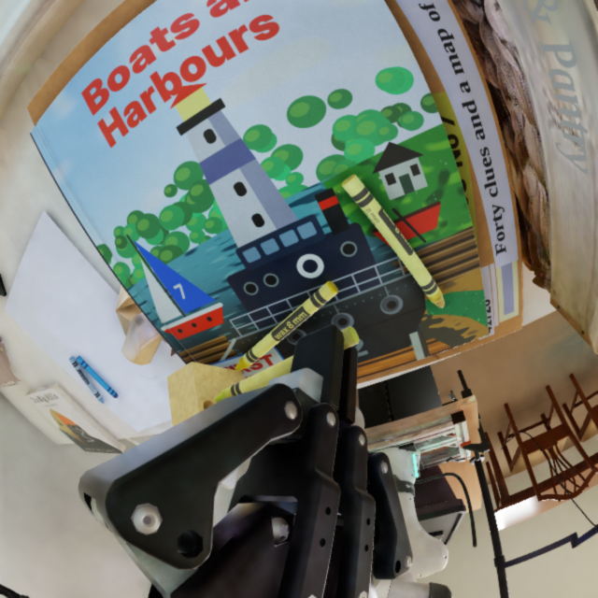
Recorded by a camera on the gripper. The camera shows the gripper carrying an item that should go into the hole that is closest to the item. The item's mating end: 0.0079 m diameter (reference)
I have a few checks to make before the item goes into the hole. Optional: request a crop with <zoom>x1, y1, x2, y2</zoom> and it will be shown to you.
<zoom>170, 330, 270, 430</zoom>
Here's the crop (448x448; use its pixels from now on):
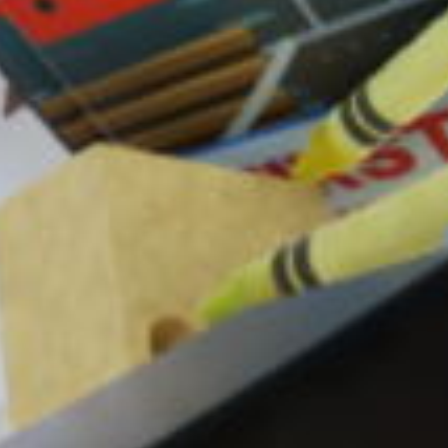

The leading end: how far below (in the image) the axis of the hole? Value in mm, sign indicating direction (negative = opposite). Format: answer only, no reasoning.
-2

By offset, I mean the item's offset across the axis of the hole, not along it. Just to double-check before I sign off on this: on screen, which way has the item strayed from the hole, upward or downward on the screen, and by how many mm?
Upward, 2 mm

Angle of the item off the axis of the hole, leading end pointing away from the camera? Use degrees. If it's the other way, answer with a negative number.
1
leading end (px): [207, 316]
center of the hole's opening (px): [175, 347]
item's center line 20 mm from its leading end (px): [310, 270]
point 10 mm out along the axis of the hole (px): [222, 325]
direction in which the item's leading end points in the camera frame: [-0.78, 0.48, 0.41]
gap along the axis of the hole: 7 mm
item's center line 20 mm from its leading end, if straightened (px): [312, 268]
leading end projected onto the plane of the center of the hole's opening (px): [175, 331]
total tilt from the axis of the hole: 1°
